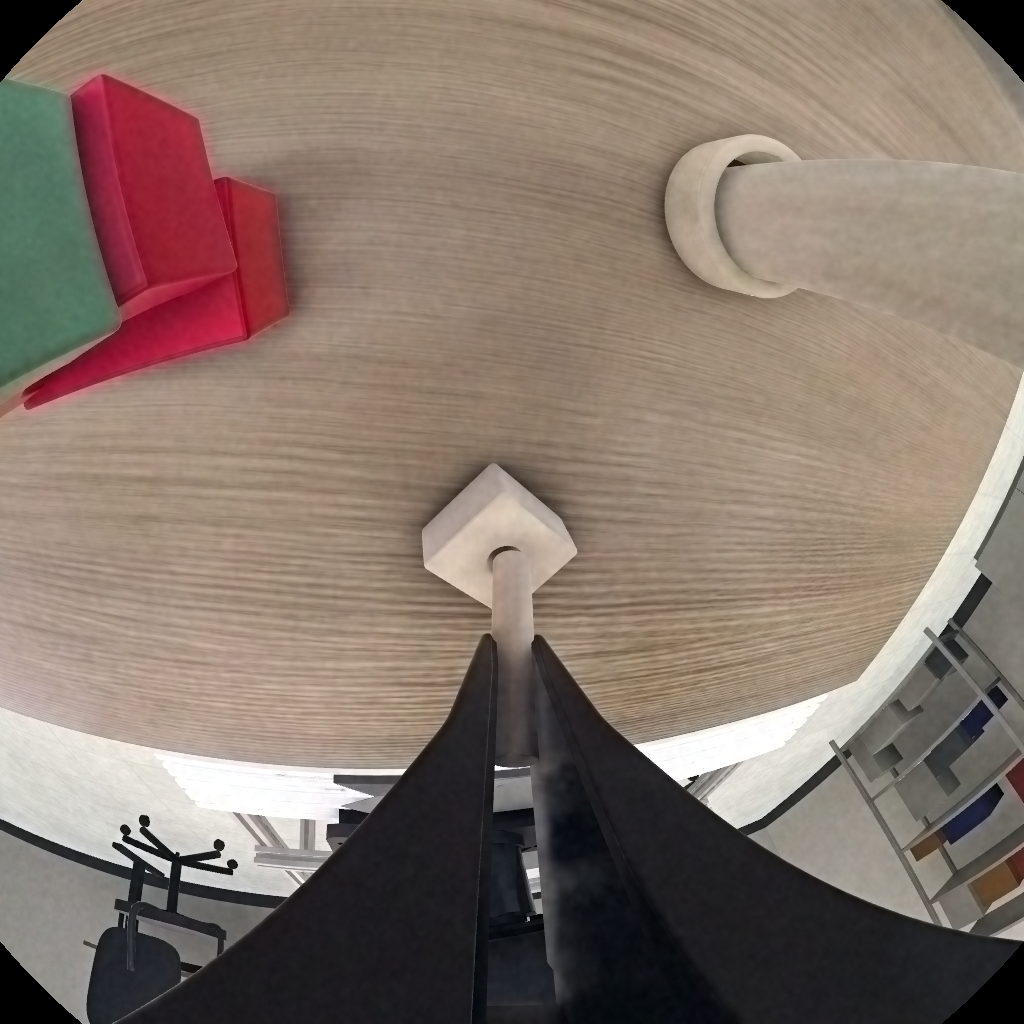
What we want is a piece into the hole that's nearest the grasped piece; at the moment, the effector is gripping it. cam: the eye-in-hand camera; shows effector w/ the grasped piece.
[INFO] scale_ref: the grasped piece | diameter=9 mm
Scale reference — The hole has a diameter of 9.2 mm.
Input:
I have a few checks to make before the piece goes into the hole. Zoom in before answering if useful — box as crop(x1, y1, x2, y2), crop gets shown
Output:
crop(410, 490, 630, 710)
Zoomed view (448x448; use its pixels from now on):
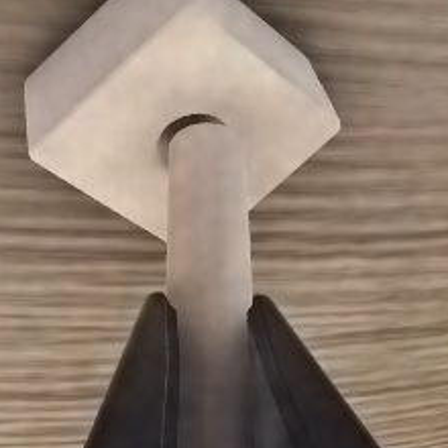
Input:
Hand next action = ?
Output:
Tilt the piece's back end 13° to the right and 8° nearer to the camera, pivoting on its leading end. Shift the piece 1.4 mm to the left and 4.1 mm further from the camera. Then slide it straight in.
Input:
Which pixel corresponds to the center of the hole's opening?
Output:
(194, 146)
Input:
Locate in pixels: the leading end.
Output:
(206, 146)
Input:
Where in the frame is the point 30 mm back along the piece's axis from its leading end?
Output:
(210, 374)
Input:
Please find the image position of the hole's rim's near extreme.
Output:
(185, 118)
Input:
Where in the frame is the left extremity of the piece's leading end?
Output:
(169, 151)
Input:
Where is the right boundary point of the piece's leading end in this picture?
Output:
(244, 141)
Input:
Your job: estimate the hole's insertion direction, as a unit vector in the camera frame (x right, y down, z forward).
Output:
[-0.20, -0.53, 0.83]
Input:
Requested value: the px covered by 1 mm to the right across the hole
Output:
7.9
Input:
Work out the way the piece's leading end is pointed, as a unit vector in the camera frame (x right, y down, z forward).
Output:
[-0.01, -0.68, 0.73]
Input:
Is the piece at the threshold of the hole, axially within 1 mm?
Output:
No
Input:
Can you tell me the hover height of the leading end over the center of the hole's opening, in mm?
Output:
5.6 mm
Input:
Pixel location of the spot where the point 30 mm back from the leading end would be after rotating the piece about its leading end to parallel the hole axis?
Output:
(268, 338)
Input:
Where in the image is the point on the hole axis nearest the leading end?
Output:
(203, 175)
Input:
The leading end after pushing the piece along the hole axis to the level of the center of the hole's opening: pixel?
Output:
(198, 118)
